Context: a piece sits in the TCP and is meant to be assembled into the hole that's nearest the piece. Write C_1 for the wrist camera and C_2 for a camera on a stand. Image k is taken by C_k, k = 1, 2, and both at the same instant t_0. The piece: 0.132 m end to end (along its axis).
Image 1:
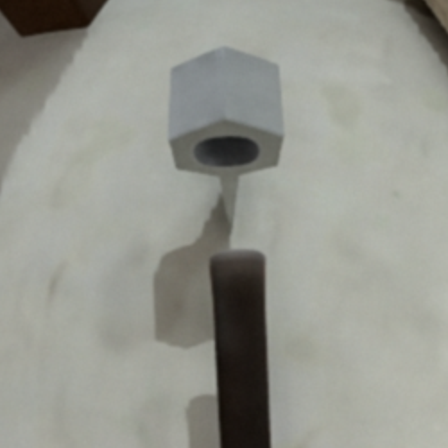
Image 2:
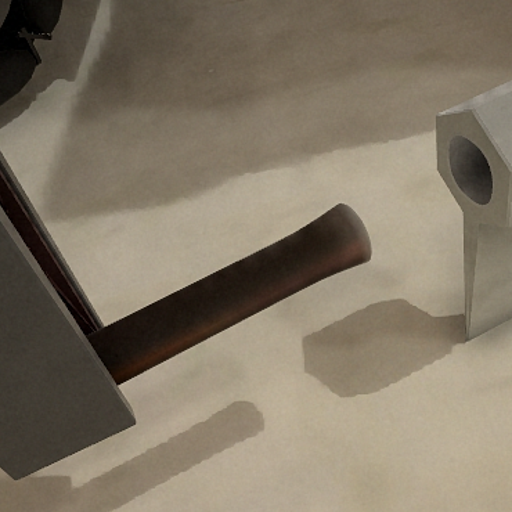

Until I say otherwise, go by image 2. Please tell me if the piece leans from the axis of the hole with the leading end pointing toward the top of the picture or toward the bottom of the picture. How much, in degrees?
Up, 1°
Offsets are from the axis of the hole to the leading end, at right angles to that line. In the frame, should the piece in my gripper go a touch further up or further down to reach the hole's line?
up
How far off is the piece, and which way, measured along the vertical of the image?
1 mm toward the bottom
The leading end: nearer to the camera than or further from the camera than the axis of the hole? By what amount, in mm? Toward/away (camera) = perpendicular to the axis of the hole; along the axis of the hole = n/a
Nearer, 1 mm
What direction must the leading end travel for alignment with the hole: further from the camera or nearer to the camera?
Further
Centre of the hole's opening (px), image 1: (226, 152)
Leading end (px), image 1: (237, 253)
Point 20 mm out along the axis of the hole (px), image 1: (228, 231)
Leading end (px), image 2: (359, 229)
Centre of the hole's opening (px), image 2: (469, 170)
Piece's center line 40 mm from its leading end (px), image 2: (161, 330)
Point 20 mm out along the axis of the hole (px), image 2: (380, 213)
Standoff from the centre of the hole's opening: 25 mm
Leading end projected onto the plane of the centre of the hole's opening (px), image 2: (475, 174)
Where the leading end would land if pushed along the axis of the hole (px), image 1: (234, 151)
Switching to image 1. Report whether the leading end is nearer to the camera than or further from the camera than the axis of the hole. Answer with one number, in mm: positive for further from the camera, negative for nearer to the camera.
0
